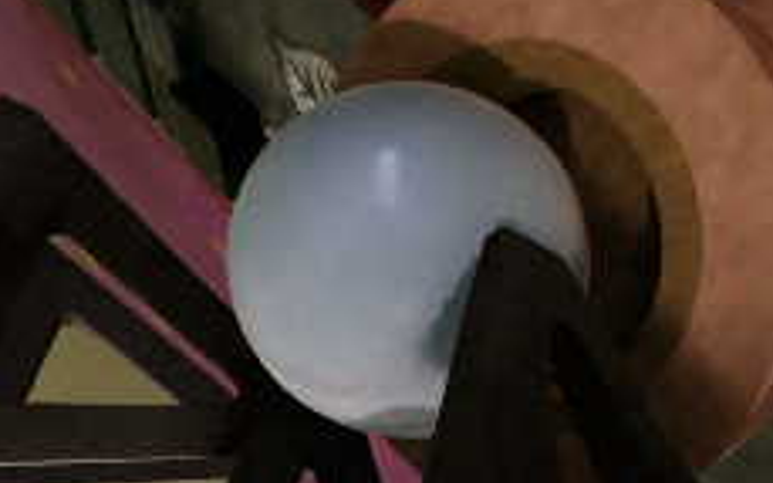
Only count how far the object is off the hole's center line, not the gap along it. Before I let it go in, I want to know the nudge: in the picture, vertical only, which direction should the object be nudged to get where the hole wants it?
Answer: Up
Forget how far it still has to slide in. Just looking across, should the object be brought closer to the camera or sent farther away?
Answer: closer
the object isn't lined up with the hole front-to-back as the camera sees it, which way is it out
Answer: back, away from the camera
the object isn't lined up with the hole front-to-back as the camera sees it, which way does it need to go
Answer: forward, toward the camera
